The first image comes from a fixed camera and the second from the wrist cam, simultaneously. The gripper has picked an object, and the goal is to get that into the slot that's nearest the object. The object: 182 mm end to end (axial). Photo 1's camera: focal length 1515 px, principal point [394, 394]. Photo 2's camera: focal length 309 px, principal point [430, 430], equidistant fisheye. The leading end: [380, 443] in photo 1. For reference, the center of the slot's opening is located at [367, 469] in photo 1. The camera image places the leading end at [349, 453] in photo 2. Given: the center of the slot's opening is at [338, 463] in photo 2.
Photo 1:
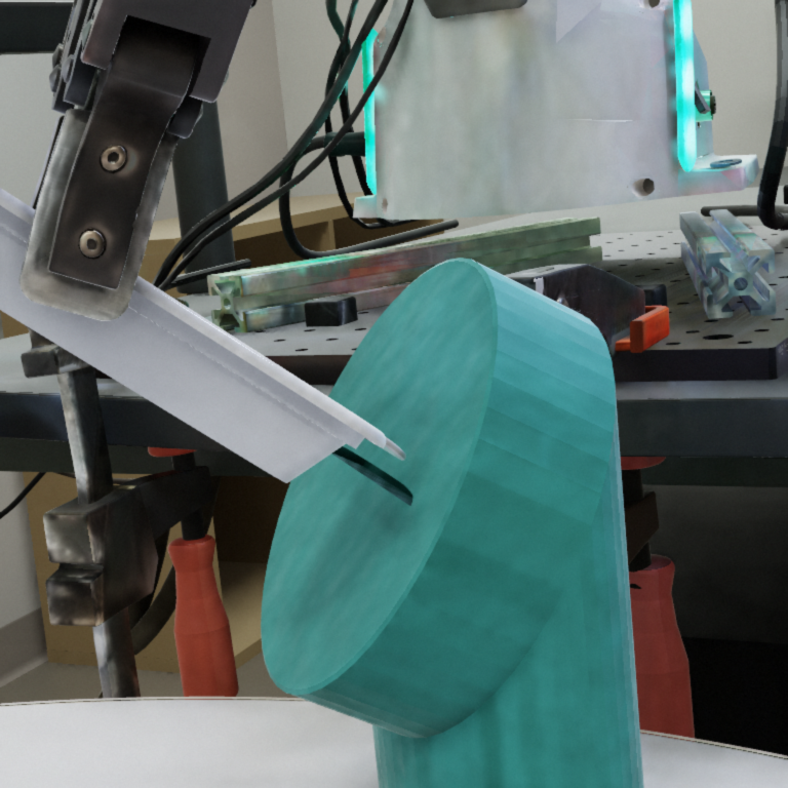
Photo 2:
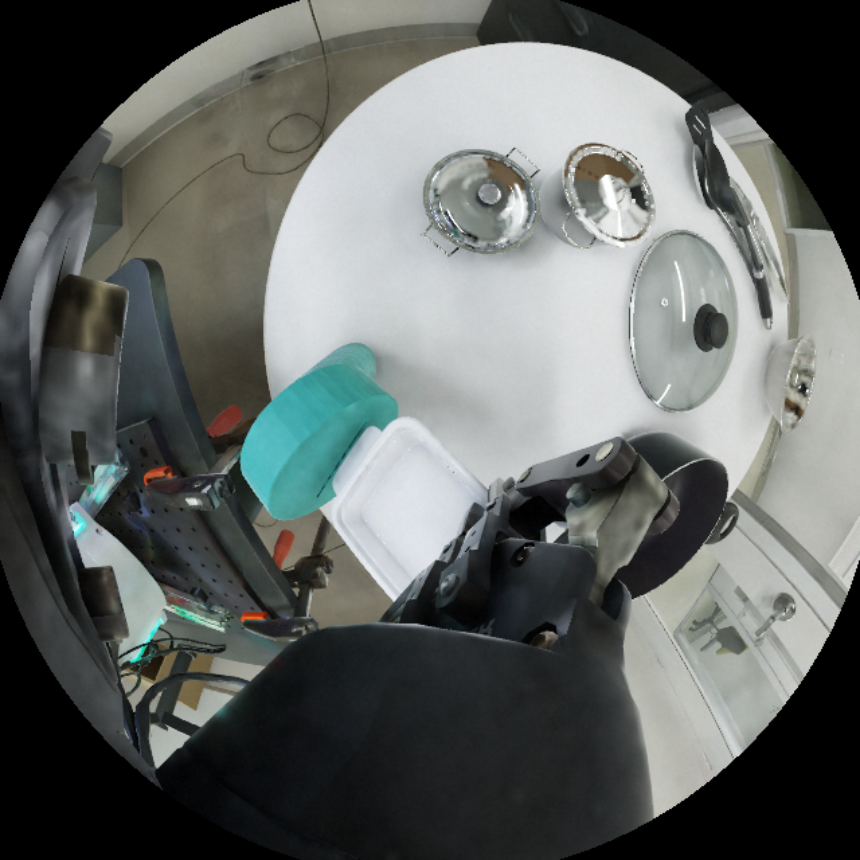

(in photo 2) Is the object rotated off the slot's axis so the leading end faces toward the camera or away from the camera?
Away
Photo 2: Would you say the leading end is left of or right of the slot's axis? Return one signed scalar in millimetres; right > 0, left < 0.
10.0
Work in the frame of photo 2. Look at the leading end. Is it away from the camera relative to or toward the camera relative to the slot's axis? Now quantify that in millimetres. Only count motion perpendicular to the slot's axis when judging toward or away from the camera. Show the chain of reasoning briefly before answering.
Photo 2: leading end at [349, 453], slot at [338, 463]
Photo 1: leading end at [380, 443], slot at [367, 469]
Let g be the gap along the axis, d the offset away from photo 2's camera, and s the offset to the right in photo 2
s ≈ 10.0 mm
In photo 2 it looks -0.2 mm out along the axis: 0.94 g + 0.35 d - 0.01 s = -0.2
In photo 1 it looks -7.2 mm across the axis (down is positive): 0.81 d + 0.59 s = -7.2
Solving: g = 5.9 mm, d = -16.2 mm
Answer: Toward, 16.2 mm
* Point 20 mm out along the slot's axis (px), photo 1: [300, 440]
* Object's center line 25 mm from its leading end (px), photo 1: [298, 391]
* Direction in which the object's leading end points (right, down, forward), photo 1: [0.79, 0.52, 0.32]
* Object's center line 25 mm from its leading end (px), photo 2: [371, 480]
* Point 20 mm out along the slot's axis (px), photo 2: [357, 483]
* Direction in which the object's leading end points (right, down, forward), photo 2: [-0.66, -0.66, 0.35]
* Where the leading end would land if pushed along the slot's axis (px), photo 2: [343, 447]
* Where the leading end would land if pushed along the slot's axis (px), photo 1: [400, 452]
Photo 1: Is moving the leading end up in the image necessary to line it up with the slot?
No
